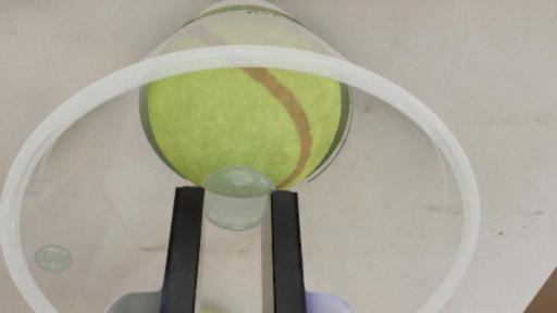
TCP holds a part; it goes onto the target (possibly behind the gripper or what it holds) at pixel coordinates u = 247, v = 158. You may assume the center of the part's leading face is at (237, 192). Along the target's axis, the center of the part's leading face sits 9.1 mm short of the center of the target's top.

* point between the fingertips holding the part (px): (236, 207)
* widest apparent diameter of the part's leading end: 74 px
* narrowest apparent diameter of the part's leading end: 57 px
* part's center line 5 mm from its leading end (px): (237, 204)
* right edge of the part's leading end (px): (274, 191)
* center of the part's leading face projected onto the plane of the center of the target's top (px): (237, 171)

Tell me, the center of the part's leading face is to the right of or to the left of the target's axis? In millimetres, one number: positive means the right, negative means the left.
-2.9

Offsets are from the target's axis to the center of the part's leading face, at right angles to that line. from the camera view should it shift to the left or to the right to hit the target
to the right

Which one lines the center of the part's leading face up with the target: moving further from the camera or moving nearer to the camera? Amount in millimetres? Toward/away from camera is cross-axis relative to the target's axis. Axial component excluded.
4.6 mm nearer
